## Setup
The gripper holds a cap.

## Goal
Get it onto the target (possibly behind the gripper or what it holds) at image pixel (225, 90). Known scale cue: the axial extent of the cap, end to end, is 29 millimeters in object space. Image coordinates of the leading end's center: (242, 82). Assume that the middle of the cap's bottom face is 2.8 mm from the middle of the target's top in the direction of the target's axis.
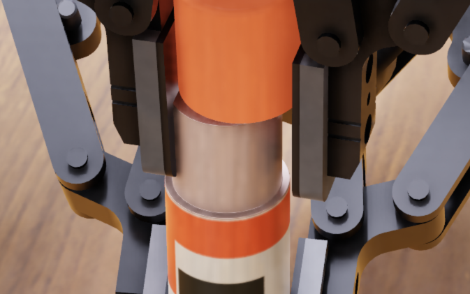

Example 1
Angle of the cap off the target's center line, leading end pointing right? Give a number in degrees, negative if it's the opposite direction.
2
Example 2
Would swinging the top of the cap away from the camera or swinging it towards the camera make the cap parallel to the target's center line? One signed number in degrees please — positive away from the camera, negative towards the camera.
1
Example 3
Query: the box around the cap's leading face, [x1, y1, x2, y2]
[178, 43, 307, 124]
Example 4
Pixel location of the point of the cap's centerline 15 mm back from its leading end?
(240, 26)
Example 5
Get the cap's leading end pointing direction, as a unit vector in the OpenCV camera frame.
[0.01, 0.75, 0.67]
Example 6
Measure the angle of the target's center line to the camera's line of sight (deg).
52
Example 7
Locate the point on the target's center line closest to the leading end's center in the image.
(225, 79)
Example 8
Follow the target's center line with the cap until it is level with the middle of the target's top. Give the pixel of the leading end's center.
(242, 93)
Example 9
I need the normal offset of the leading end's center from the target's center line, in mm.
3.7
